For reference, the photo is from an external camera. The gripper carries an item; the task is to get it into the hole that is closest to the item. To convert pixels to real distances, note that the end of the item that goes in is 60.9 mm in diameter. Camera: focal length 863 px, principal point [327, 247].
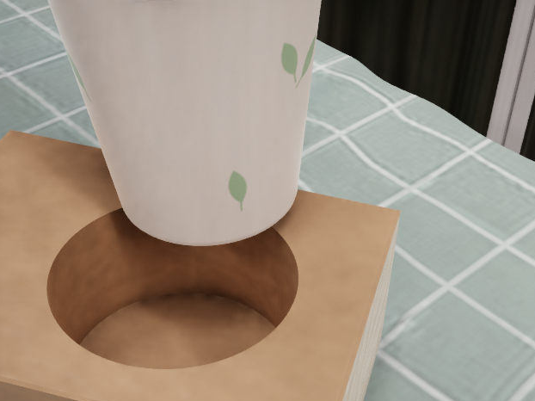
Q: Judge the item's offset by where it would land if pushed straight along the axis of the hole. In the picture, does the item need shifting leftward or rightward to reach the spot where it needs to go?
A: It needs shifting leftward.
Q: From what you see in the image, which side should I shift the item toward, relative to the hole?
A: The left
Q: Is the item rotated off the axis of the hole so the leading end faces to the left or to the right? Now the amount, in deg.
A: right, 3 deg
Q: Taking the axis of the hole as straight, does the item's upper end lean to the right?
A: no
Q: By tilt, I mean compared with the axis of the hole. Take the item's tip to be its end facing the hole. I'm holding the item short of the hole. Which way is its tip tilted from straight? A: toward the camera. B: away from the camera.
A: A
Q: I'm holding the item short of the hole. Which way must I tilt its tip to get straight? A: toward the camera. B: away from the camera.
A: B
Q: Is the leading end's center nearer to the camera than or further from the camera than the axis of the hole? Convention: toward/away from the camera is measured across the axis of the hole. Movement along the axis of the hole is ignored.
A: further
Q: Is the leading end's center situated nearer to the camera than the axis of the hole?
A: no
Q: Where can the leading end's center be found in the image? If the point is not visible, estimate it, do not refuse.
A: [210, 194]
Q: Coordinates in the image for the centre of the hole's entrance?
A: [175, 274]
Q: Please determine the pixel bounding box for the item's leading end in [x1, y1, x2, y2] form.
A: [123, 147, 295, 249]
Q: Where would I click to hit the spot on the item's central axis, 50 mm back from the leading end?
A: [193, 38]
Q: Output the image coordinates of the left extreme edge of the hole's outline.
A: [47, 281]
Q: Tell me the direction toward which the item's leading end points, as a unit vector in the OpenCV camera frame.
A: [0.00, 0.77, 0.64]
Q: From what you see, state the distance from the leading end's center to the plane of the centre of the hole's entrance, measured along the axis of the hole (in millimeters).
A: 1.8 mm
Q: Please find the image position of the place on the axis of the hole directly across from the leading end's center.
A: [174, 269]
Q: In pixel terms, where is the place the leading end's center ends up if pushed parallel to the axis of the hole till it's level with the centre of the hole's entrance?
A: [210, 199]
